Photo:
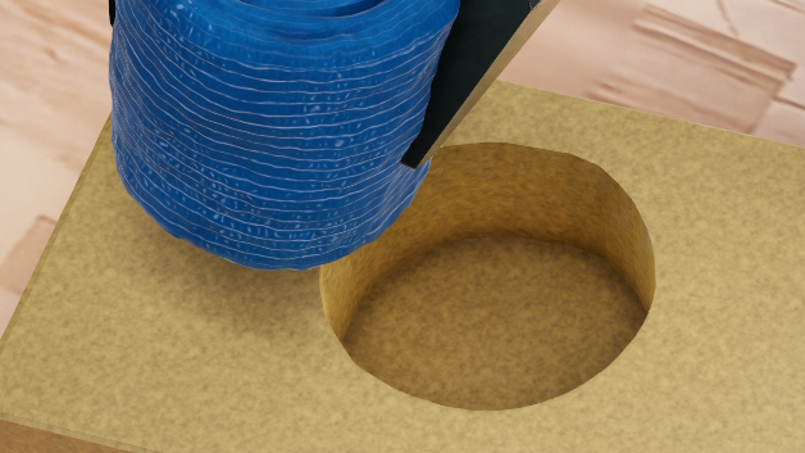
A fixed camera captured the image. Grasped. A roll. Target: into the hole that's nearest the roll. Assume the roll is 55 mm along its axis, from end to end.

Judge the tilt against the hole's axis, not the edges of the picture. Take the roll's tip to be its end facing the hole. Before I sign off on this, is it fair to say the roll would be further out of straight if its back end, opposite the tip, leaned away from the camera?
No
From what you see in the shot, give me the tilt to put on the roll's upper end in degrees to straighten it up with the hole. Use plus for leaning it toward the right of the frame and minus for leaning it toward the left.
-10°
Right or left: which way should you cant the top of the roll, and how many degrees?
Left, 10 degrees
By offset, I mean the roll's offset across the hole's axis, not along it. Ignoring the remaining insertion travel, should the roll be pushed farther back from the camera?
No.
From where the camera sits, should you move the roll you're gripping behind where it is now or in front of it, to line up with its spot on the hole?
In front
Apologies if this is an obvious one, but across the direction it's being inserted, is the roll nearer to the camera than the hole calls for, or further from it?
further
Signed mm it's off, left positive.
31 mm
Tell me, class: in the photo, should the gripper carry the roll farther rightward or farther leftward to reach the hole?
It should carry it farther rightward.
